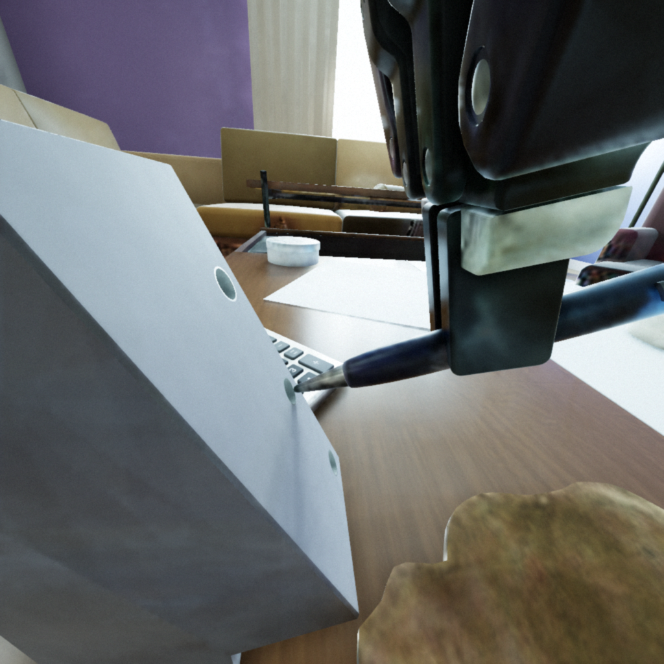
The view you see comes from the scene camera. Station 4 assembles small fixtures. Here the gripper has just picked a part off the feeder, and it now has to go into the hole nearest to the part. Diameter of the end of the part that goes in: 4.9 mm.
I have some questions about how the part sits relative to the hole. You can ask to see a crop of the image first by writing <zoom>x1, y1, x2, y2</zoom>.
<zoom>260, 320, 390, 450</zoom>
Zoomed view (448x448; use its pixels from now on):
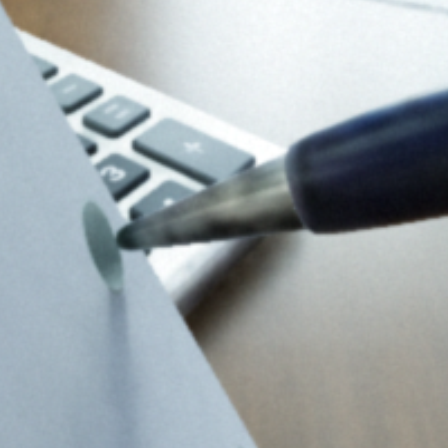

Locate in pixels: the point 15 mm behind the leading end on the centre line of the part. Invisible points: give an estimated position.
(277,196)

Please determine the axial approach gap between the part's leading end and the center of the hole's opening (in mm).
0

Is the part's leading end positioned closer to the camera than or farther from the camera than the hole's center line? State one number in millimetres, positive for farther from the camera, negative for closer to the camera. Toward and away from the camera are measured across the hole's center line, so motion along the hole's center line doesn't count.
3

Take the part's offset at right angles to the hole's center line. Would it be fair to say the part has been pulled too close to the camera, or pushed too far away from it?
pushed

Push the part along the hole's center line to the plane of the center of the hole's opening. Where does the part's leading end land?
(113,242)

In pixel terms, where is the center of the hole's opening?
(103,244)

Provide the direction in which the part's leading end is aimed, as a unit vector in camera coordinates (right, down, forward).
[-0.92, 0.30, 0.24]

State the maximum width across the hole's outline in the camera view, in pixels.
92

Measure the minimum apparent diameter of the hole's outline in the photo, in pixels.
28

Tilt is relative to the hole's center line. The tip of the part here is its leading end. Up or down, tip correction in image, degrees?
Down 5°

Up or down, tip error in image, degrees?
Up 5°

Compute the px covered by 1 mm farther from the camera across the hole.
3.7

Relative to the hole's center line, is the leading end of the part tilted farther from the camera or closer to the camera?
Farther

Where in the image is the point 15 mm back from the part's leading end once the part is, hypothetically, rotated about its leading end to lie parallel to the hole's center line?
(277,181)

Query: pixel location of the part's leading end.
(117,241)
